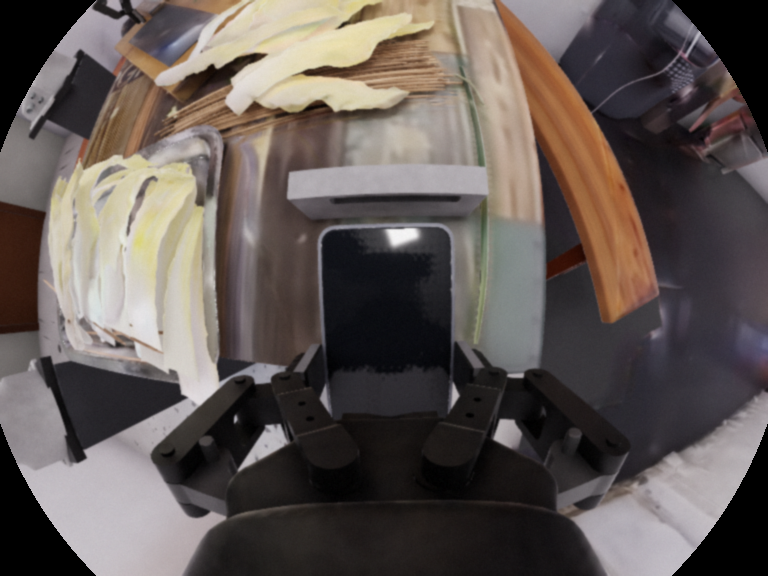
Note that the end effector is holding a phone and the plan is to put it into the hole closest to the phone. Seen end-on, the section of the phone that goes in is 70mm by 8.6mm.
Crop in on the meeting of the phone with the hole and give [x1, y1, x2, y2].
[190, 150, 550, 510]
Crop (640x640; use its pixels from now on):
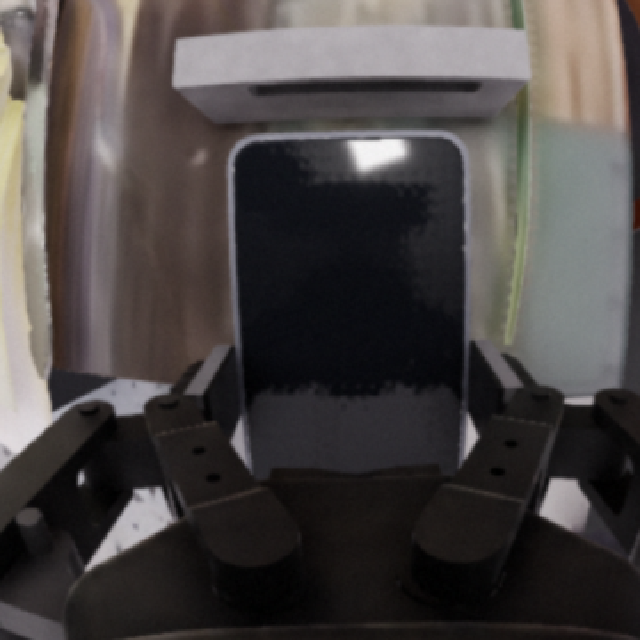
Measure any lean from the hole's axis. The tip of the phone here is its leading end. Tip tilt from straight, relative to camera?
5° toward the camera.
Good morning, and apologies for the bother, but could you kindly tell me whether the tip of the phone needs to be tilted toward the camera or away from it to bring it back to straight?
Away
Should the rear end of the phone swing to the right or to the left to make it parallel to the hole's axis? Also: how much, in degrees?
0°
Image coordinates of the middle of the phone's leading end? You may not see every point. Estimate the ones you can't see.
[348, 131]
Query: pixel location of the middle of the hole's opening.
[364, 86]
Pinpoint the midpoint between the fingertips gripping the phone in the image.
[353, 372]
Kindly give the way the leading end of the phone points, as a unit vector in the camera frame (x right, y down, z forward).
[-0.02, -1.00, -0.07]
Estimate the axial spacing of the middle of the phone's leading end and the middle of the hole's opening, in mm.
15.6 mm
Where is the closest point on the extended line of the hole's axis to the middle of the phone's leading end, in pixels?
[366, 135]
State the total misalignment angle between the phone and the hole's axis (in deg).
5°
